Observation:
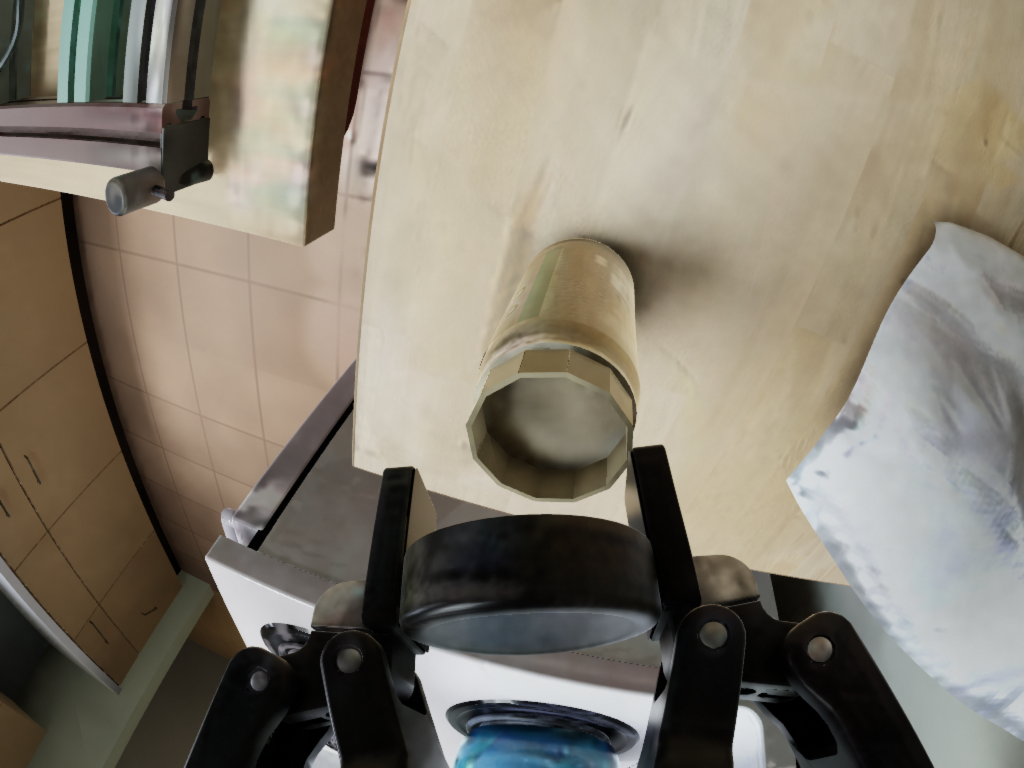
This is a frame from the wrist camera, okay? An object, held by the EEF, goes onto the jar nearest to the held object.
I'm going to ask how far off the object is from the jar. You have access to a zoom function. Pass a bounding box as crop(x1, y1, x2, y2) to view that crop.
crop(290, 298, 760, 768)
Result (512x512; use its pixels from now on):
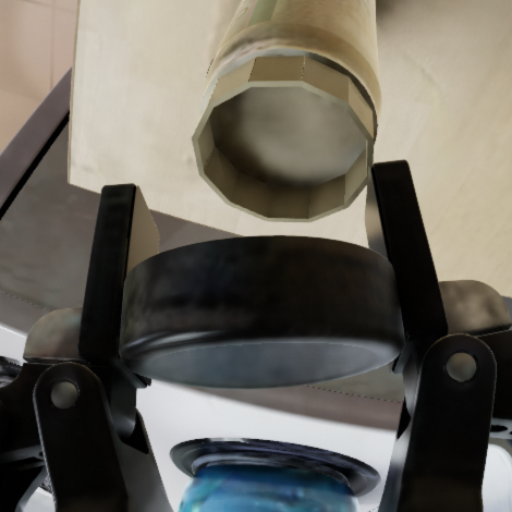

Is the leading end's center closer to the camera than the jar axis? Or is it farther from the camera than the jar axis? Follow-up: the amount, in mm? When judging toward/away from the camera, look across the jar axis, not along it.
0 mm

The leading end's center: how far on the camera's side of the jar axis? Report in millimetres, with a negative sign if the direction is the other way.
0

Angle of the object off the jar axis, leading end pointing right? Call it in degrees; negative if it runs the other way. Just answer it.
-12

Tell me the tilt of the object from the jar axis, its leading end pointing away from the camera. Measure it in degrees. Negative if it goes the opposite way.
-15

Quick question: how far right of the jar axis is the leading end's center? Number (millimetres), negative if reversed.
0

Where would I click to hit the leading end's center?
(259, 288)

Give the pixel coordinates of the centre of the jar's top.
(282, 159)

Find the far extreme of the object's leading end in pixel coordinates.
(245, 326)

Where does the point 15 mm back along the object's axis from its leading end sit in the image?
(263, 367)

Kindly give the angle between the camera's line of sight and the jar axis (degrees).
40 degrees

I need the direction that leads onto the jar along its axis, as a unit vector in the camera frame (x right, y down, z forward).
[0.17, -0.53, 0.83]

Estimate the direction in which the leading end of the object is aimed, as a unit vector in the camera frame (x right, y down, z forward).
[-0.03, -0.75, 0.66]

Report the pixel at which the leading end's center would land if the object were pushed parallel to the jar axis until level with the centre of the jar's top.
(283, 160)

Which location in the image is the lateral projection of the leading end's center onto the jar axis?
(258, 286)

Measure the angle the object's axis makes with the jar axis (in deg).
20 degrees
